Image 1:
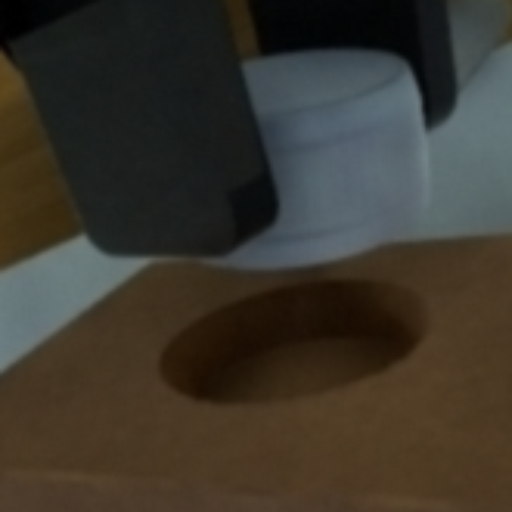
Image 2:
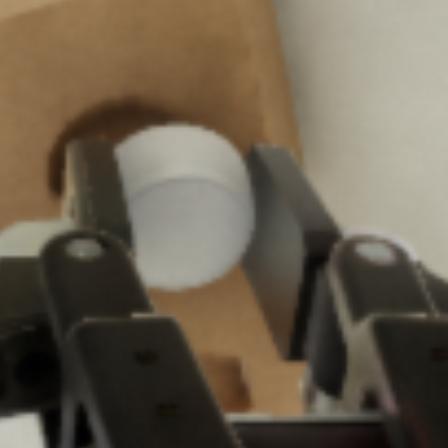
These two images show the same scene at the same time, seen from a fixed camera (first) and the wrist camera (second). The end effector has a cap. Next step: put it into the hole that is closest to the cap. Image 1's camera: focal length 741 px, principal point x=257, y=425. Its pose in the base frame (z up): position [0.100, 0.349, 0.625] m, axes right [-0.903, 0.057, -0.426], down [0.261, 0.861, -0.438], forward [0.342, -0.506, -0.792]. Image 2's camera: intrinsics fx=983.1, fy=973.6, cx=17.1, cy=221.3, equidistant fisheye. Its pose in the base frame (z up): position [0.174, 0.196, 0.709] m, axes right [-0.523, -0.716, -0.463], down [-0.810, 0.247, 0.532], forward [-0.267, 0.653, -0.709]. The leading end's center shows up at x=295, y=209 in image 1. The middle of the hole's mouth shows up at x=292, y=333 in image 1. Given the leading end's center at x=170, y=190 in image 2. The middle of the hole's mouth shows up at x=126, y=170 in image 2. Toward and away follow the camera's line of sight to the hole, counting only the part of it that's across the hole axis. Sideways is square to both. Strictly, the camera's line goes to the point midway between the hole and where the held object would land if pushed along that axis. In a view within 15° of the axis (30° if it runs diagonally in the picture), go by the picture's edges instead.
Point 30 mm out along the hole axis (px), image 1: x=228, y=29
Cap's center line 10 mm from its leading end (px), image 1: x=284, y=113
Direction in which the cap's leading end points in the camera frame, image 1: [0.15, 0.79, 0.60]
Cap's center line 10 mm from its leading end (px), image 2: x=178, y=224
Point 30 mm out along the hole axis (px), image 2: x=155, y=251
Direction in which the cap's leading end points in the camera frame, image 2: [-0.01, -0.60, 0.80]
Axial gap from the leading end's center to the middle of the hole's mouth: 12 mm
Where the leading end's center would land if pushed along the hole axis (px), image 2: x=158, y=162
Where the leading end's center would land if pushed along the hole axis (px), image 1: x=314, y=309
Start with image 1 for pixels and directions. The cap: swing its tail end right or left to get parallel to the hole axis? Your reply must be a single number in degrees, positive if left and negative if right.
+4
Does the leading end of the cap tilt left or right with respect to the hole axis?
Left
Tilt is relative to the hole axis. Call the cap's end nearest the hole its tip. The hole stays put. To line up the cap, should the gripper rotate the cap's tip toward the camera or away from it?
Rotate the tip 7° toward the camera.
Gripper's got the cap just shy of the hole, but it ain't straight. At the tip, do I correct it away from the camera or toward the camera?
Toward
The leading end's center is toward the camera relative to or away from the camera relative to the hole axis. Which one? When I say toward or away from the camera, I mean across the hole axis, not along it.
Away
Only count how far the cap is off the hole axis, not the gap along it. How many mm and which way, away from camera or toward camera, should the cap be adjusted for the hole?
6 mm toward the camera.
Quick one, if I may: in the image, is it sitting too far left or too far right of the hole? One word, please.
right
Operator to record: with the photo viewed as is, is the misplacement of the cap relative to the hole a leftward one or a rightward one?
Rightward
